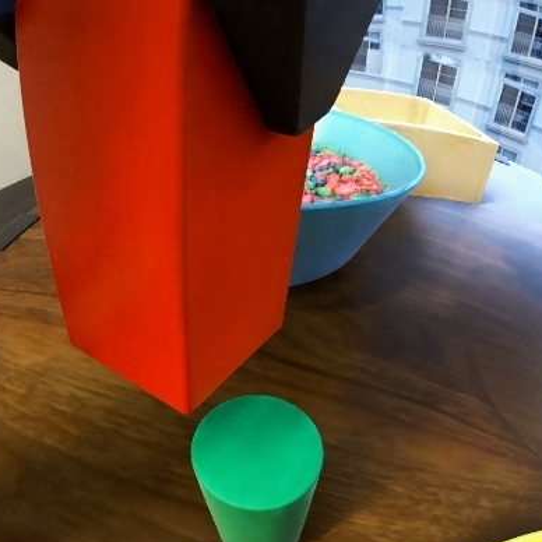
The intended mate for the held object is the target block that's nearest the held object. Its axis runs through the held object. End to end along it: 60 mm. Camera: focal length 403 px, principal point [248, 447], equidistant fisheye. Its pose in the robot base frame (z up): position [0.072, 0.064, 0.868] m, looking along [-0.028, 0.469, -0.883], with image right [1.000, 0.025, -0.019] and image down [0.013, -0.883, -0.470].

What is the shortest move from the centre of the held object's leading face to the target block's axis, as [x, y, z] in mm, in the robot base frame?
[14.8, -11.5, 0.0]

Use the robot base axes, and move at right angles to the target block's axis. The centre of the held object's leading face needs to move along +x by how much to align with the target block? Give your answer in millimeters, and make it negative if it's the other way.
14.8

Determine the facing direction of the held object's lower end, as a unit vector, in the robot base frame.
[-0.10, -0.15, -0.98]

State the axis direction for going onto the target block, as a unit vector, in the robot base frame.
[0.00, 0.00, -1.00]

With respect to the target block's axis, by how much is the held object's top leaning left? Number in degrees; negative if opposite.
-7

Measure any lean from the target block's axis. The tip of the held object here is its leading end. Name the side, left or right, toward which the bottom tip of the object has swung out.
left

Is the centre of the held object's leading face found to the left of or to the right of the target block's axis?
left

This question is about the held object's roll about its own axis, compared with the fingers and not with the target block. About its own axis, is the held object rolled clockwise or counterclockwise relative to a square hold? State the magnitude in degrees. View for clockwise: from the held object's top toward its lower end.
0°

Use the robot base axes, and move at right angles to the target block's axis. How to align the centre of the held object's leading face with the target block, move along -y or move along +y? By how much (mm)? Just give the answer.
11.5 mm -y

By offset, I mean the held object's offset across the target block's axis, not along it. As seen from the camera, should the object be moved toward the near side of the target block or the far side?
near

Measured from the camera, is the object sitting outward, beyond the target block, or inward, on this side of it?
Outward

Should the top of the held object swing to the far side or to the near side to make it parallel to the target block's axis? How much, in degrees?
8° to the near side

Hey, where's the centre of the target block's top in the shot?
[256, 447]

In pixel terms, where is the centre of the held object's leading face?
[177, 334]

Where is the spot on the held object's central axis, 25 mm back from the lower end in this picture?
[174, 206]

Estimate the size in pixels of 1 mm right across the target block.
4.7

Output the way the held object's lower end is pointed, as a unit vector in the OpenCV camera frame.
[-0.09, 0.59, 0.80]

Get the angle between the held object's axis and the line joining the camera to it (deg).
52

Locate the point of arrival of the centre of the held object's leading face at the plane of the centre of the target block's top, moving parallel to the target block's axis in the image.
[193, 402]
